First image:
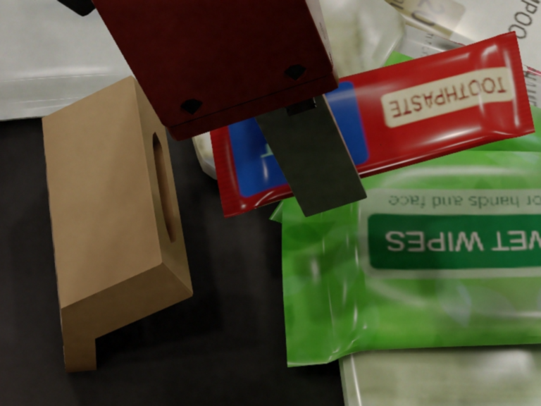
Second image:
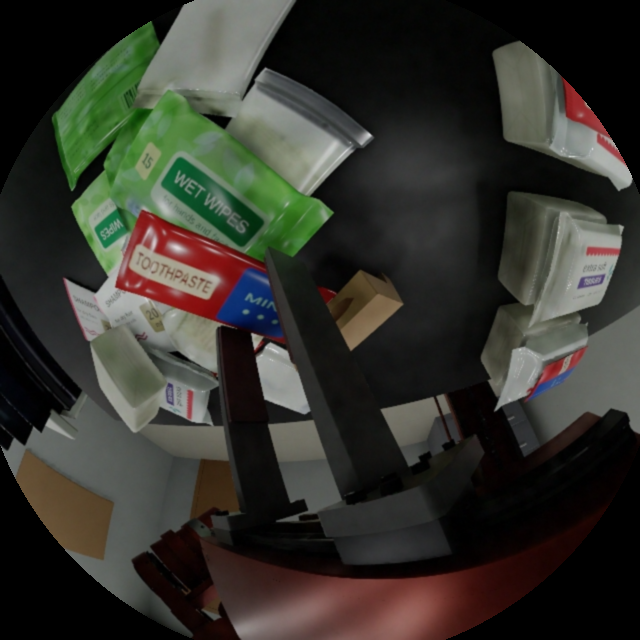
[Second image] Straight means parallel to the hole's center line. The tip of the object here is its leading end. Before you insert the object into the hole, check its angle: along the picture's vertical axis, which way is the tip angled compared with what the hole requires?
Down

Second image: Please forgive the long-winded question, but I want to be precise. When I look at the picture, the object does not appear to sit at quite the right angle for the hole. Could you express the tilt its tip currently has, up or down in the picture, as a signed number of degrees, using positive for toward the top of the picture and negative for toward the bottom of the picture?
-10°

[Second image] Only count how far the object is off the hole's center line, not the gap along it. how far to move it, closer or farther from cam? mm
farther, 5.6 mm

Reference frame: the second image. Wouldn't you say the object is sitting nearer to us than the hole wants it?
Yes

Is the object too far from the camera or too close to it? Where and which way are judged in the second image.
Too close to the camera, by 5.6 mm.

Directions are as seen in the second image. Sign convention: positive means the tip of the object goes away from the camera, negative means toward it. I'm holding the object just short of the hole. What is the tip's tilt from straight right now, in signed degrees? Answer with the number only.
-9
